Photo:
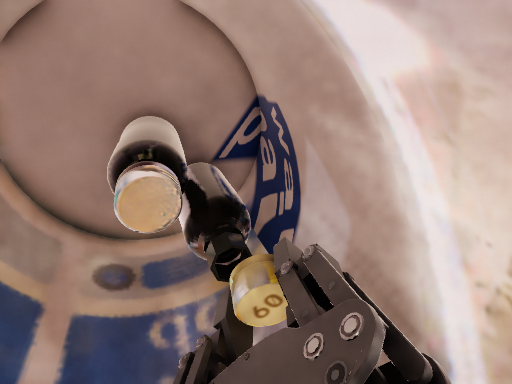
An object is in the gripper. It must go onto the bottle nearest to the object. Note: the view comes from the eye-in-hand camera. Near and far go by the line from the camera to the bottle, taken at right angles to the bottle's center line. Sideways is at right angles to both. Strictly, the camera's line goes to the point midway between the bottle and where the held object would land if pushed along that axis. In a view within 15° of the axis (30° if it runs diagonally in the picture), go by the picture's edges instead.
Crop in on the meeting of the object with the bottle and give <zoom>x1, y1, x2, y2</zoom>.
<zoom>180, 170, 330, 320</zoom>
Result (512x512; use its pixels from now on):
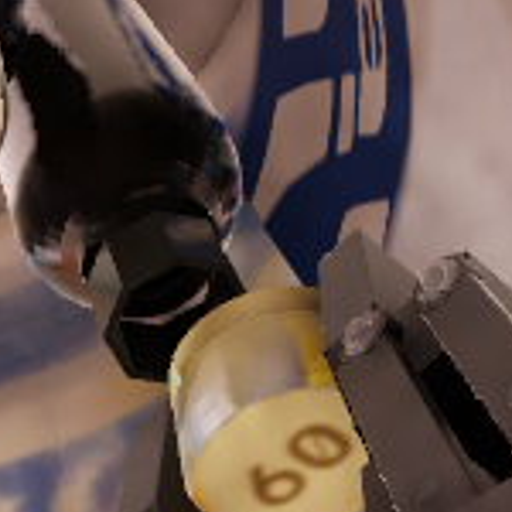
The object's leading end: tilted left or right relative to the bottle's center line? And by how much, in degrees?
right, 12°
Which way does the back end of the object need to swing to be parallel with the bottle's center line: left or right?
right
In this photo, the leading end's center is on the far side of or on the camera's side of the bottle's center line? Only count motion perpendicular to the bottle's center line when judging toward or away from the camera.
camera's side
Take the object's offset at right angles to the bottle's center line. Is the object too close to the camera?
Yes.
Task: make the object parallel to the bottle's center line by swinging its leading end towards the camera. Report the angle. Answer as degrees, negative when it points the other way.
-2
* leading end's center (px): (276, 364)
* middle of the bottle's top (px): (179, 322)
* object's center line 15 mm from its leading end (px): (296, 454)
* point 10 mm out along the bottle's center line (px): (198, 363)
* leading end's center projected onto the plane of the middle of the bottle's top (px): (229, 276)
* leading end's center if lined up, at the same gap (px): (221, 415)
